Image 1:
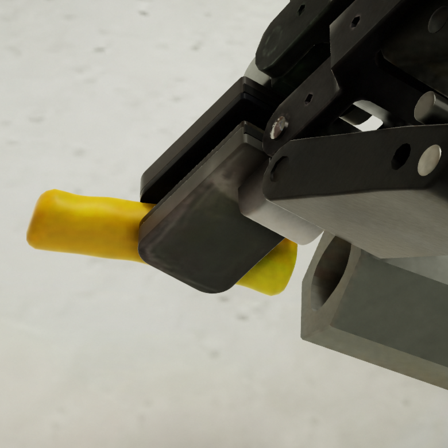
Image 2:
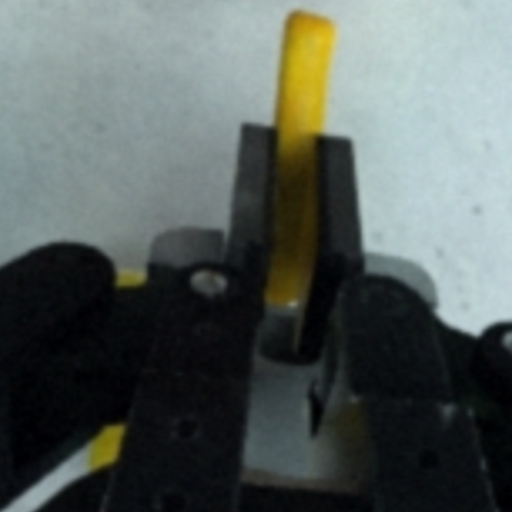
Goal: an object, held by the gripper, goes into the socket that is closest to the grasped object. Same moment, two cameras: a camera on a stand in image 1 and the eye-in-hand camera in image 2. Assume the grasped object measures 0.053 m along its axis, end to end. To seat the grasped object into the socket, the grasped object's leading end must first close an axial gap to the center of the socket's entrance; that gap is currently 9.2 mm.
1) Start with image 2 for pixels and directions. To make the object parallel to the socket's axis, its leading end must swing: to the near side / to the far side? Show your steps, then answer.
If it were straight, the object would be seen about 62° from end-on
It's seen about 71° from end-on
Its back end leans 71 - 62 = 9° to the far side, so its leading end points to the near side
So: far side
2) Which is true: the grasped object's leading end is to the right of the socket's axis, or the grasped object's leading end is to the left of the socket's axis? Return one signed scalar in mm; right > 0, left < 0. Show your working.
Leading end at (269,297), socket at (286,338)
Gap along the axis ≈ 9.2 mm
Pushed straight in, it lands at (260,339)
Its miss has a component of 24.9 px left
Scale that way ≈ 5.18 px/mm
Offset = 24.9 / 5.18 = 4.8 mm
So: -4.8
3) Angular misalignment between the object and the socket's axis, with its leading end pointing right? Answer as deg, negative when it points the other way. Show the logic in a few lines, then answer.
Leading end at (269,297)
50 mm back along its center line: (311,31)
If it were straight, that would be at (324,38)
The difference has a component of 15.3 px left
At about 5.84 px/mm, that's 15.3 / 5.84 = 2.6 mm
Its back end leans asin(2.6 / 50) = 3° that way, so its leading end points right
So: 3
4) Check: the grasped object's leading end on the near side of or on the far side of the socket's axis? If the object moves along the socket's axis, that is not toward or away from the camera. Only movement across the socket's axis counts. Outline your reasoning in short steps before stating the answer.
Image 2: leading end at (269,297), socket at (286,338)
Image 1: leading end at (293,265), socket at (330,268)
Let g be the gap along the axis, d the offset away from image 2's camera, and s the offset to the right in image 2
s ≈ -4.8 mm
In image 2 it looks 6.7 mm out along the axis: 0.86 g + 0.51 d + 0.01 s = 6.7
In image 1 it looks 2.0 mm across the axis (down is positive): 0.66 d - 0.75 s = 2.0
Solving: g = 9.3 mm, d = -2.4 mm
So: near side
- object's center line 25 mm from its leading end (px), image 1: (171,242)
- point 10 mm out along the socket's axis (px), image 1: (285,252)
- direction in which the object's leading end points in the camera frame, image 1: [0.96, 0.19, 0.20]
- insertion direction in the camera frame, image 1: [0.90, 0.33, 0.28]
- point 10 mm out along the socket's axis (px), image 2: (296,294)
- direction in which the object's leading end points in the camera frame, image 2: [-0.15, 0.97, 0.21]
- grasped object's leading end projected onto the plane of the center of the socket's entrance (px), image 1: (334,280)
